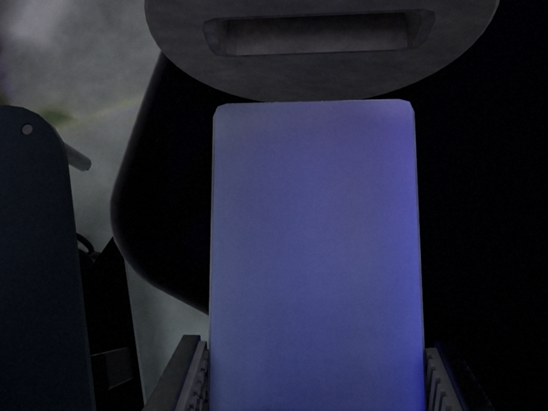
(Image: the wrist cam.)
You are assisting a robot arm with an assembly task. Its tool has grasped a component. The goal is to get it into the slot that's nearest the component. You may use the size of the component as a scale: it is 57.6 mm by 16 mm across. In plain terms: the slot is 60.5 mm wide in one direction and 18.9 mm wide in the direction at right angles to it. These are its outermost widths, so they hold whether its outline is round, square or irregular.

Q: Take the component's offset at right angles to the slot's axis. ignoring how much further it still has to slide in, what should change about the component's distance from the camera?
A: make it closer
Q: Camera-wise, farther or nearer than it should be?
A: Farther
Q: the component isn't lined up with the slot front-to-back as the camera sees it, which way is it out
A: back, away from the camera
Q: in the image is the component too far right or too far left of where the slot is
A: too far left
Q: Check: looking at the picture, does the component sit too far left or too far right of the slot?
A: Too far left
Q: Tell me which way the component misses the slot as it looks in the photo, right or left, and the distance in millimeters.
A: Left, 1.7 millimeters
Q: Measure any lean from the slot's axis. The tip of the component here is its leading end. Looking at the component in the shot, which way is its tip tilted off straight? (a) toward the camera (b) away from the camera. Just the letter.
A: a
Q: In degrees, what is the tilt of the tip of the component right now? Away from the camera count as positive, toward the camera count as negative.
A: -5°
